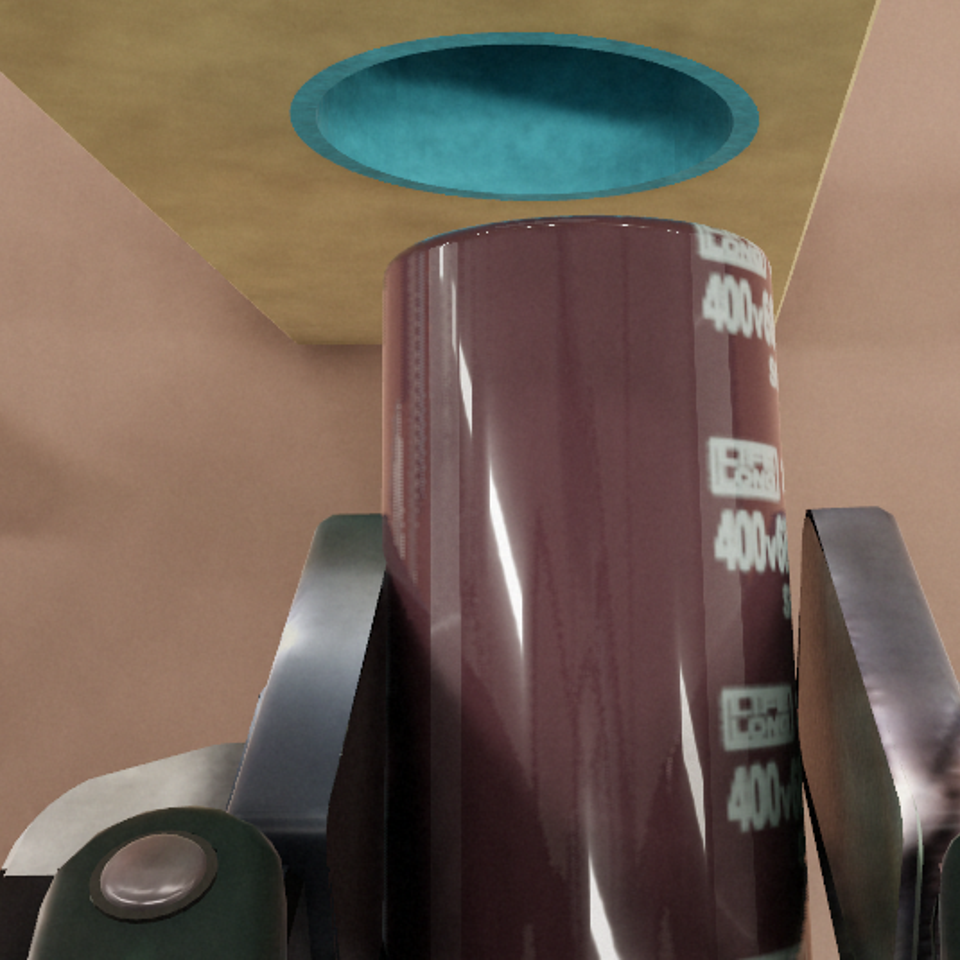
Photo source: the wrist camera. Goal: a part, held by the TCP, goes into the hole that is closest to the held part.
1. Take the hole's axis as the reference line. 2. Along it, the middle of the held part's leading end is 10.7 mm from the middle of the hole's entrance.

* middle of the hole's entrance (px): (524, 129)
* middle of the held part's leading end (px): (576, 264)
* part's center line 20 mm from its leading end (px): (583, 520)
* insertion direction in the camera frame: [0.01, -0.96, 0.26]
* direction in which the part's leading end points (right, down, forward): [-0.02, -0.97, 0.24]
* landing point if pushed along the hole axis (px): (576, 136)
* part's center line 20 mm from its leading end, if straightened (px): (574, 519)
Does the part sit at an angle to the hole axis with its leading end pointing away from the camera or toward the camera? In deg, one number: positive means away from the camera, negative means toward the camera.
-1
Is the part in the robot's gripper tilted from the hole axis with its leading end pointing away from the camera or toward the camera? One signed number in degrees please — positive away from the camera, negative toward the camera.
-1
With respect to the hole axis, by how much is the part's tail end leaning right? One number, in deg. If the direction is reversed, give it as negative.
2
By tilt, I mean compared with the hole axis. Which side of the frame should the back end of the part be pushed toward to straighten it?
Left
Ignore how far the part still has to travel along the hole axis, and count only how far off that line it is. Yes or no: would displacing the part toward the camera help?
Yes
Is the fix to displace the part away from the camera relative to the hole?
No
